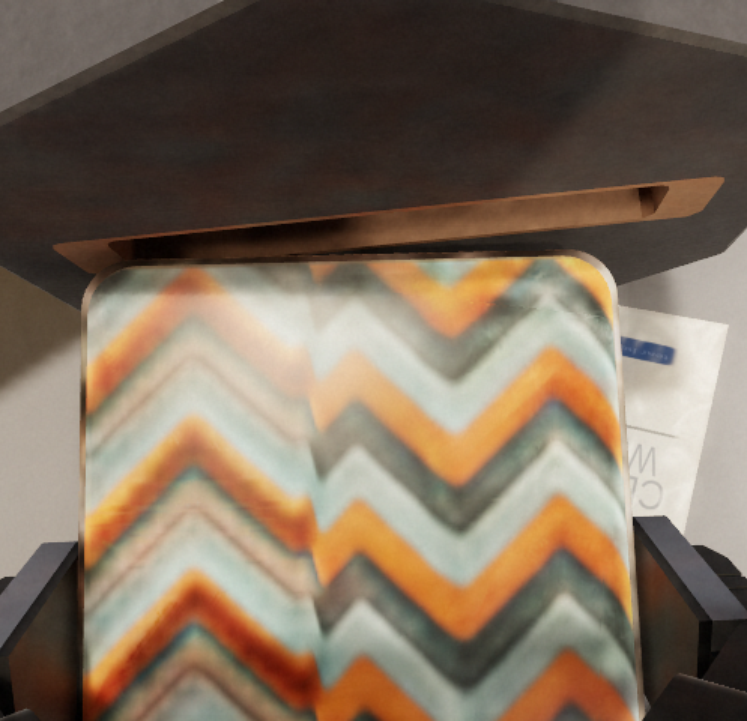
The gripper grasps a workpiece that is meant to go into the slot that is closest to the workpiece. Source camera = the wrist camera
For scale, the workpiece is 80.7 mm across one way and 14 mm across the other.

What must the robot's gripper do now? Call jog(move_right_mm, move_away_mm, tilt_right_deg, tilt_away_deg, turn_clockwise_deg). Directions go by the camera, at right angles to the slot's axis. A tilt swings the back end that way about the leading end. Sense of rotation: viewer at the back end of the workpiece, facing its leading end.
jog(6.0, -7.9, 3, -2, -5)
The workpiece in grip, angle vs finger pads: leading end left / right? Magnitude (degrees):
0 deg
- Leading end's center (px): [352, 262]
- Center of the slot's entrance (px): [389, 229]
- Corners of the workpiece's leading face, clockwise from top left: [98, 257], [598, 245], [579, 267], [122, 278]
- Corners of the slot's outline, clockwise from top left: [102, 242], [672, 184], [651, 217], [137, 269]
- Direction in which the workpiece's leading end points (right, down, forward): [-0.04, -0.99, 0.14]
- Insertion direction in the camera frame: [-0.09, -0.98, 0.18]
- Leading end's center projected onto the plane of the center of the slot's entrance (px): [351, 248]
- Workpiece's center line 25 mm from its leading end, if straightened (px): [365, 420]
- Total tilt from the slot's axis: 4 deg
